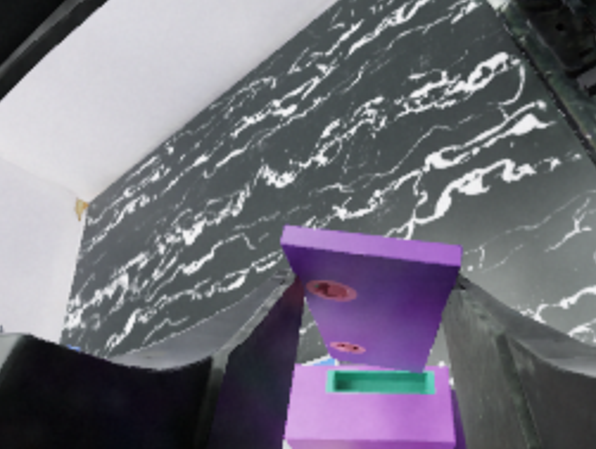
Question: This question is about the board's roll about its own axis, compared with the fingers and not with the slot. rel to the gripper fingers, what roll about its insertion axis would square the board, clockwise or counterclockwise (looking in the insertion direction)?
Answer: counterclockwise
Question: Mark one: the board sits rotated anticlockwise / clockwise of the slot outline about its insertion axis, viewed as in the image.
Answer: clockwise
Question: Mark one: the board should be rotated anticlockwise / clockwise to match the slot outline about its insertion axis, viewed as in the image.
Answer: anticlockwise
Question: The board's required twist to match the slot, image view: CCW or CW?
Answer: CCW
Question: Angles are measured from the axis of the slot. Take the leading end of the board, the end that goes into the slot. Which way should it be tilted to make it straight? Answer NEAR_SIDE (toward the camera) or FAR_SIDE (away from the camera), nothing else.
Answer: NEAR_SIDE
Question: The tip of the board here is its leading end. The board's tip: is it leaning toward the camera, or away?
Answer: away
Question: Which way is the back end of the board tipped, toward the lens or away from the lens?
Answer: Toward the lens
